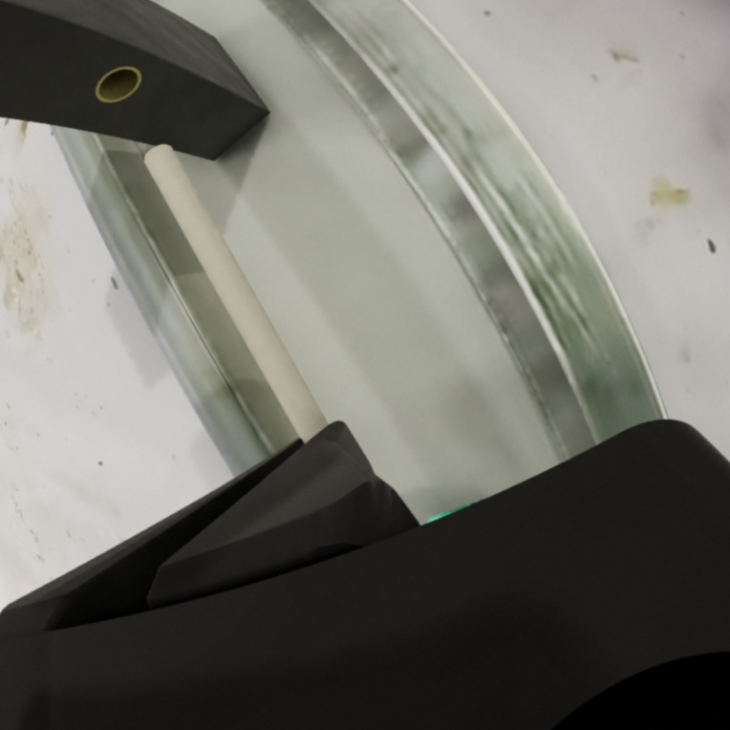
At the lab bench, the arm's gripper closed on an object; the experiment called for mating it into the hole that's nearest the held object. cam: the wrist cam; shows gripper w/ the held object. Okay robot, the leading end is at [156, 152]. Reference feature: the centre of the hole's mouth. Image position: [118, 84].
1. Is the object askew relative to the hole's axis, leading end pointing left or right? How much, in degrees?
0°
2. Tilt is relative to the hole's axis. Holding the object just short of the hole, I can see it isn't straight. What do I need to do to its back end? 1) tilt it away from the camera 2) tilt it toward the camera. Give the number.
2
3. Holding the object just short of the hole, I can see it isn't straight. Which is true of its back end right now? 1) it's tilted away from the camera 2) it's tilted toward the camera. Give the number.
1
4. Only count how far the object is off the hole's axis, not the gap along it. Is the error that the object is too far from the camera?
Yes
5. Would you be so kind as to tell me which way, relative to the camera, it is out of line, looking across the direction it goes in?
Away from the camera
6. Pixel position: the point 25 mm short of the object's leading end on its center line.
[206, 239]
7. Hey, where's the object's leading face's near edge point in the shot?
[153, 146]
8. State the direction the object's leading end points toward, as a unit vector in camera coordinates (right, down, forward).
[-0.49, -0.86, -0.15]
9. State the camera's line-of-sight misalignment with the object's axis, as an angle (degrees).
64
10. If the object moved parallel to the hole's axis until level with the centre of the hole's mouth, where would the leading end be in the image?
[129, 104]
